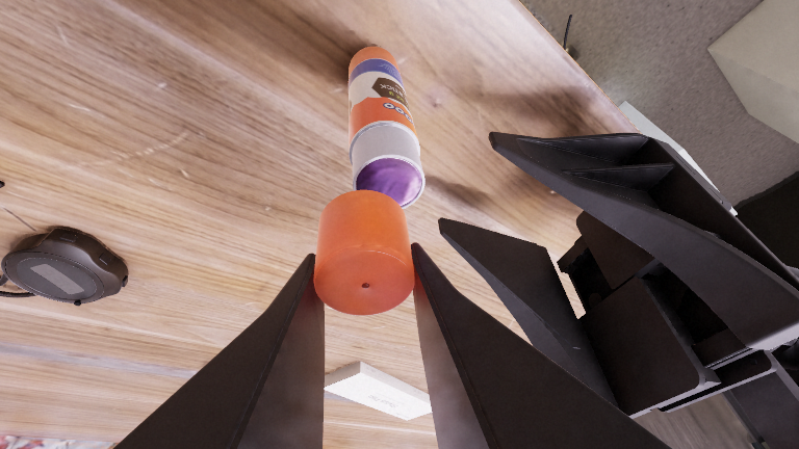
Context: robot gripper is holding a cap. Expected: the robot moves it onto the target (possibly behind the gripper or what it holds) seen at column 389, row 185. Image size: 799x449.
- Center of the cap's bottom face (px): (363, 226)
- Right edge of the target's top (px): (425, 182)
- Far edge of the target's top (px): (390, 212)
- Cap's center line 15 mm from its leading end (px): (364, 259)
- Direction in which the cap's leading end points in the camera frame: [-0.10, -0.62, 0.78]
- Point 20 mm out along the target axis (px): (394, 227)
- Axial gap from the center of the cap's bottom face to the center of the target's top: 15.5 mm
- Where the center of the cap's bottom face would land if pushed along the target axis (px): (361, 194)
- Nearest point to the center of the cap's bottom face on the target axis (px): (393, 217)
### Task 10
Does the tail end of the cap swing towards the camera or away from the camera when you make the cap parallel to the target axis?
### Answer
Away
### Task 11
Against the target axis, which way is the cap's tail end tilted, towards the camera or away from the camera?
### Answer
Towards
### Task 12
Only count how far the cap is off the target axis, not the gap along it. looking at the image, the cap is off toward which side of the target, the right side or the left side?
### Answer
the left side
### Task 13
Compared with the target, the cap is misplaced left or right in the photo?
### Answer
Left
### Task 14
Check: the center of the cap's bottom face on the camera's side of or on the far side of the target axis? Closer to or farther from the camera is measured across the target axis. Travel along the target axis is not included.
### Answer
Far side
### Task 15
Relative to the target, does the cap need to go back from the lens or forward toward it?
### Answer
Forward toward the lens, 2.8 mm.
